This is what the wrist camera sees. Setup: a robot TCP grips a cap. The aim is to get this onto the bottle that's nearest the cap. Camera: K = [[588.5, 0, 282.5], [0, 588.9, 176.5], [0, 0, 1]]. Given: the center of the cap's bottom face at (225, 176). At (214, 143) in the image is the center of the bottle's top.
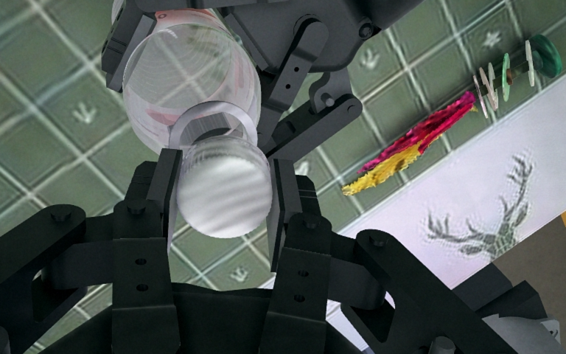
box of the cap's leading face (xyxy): [179, 134, 270, 214]
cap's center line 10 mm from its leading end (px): (225, 190)
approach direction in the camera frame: [-0.28, -0.47, 0.84]
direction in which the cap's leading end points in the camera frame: [-0.07, -0.48, 0.87]
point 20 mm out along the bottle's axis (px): (224, 168)
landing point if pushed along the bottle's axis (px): (215, 151)
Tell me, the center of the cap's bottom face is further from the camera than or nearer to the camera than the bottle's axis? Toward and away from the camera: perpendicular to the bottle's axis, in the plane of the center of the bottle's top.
further
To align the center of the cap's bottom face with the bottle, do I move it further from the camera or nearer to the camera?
nearer
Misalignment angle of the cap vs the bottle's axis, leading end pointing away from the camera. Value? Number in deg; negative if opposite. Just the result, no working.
4
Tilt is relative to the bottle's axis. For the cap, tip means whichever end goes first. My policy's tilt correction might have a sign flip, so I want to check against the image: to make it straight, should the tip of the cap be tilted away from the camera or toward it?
The tip should be tilted toward the camera.
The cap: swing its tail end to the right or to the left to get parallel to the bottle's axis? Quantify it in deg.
right, 12°
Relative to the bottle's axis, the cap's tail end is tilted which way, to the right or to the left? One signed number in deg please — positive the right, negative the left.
-12
